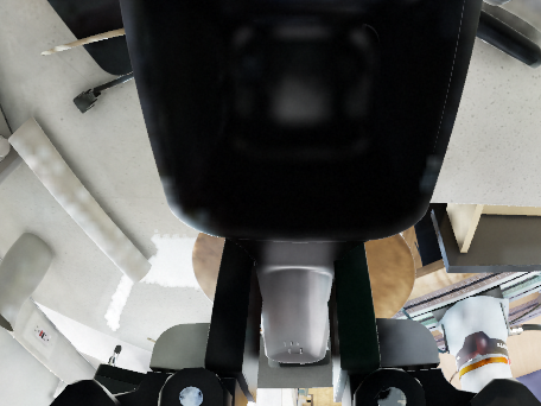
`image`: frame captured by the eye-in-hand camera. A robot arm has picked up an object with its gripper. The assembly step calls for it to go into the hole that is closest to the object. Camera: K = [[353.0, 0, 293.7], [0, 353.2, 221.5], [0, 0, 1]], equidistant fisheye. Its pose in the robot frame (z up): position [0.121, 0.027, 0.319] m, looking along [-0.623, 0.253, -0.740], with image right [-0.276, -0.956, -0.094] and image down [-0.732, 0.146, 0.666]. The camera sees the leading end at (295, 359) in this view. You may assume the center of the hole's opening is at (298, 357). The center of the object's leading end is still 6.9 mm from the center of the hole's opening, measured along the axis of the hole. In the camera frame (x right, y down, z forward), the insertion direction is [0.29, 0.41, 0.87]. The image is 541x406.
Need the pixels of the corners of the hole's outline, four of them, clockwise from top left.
(268, 349), (329, 346), (330, 365), (268, 367)

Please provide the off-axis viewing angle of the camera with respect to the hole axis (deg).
17 degrees

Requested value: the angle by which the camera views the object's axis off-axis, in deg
14 degrees

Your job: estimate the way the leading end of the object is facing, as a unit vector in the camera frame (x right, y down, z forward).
[-0.01, 0.59, 0.81]

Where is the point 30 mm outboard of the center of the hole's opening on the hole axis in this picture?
(276, 353)

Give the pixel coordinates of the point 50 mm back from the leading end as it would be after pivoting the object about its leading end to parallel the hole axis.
(249, 351)

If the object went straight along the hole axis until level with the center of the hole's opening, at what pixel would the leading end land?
(299, 360)

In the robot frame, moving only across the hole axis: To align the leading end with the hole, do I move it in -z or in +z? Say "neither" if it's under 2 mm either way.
neither

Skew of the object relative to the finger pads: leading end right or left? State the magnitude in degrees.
left, 2 degrees

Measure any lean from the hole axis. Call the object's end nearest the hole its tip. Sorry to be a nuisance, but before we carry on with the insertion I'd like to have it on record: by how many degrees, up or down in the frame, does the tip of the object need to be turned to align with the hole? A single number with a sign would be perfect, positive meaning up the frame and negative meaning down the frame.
+14°

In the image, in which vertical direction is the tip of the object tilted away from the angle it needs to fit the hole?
Down

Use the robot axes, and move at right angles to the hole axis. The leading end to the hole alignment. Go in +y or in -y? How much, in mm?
+y, 0.5 mm

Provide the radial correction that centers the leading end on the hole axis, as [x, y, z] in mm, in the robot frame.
[0.6, 0.5, -1.3]

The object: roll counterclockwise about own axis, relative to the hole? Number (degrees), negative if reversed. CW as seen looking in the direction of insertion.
-1

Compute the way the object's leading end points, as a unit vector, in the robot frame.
[-0.93, 0.30, -0.20]

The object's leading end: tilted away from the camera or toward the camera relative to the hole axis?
away

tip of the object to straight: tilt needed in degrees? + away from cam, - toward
-15°

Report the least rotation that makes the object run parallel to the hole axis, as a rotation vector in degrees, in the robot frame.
[-7, -11, 16]

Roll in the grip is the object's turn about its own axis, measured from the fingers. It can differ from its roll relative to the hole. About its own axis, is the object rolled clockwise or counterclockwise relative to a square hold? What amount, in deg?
clockwise, 1 degree
